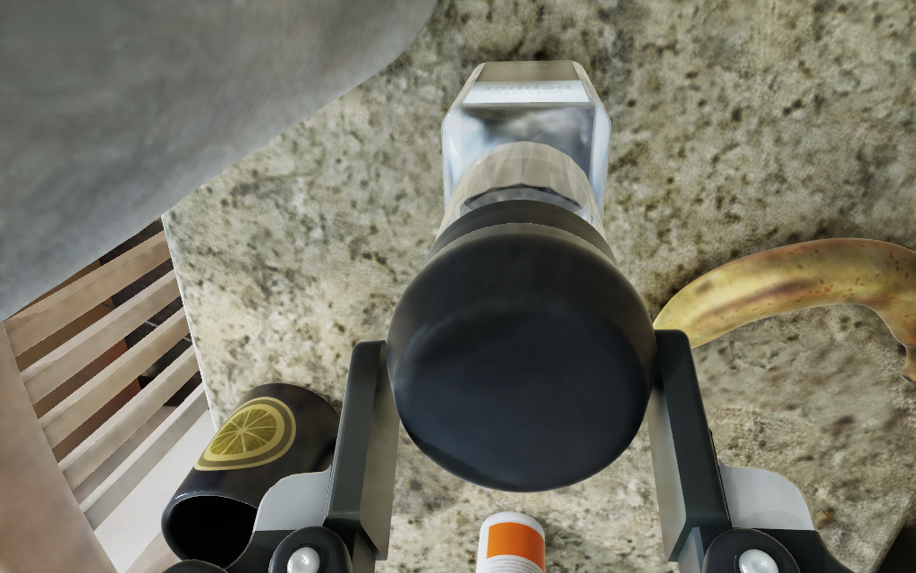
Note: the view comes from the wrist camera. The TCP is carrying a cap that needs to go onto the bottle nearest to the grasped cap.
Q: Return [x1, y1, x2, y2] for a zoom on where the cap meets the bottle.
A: [340, 170, 690, 520]
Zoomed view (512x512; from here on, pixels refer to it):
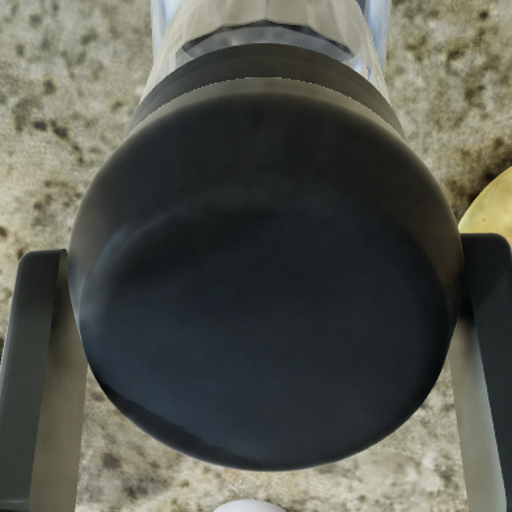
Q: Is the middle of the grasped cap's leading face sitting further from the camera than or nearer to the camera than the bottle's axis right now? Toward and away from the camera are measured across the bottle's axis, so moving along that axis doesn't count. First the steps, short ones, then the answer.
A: Leading end at [262, 181], bottle at [261, 146]
Gap along the axis ≈ 6.6 mm
Pushed straight on, it lands at [263, 162]
Its miss has a component of 15.2 px further from the camera
Scale that way ≈ 5.21 px/mm
Offset = 15.2 / 5.21 = 2.9 mm
So: Further
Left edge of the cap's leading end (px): [118, 174]
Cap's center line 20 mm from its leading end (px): [261, 246]
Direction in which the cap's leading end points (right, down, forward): [0.10, -0.46, 0.88]
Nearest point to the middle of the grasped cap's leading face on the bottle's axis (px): [260, 165]
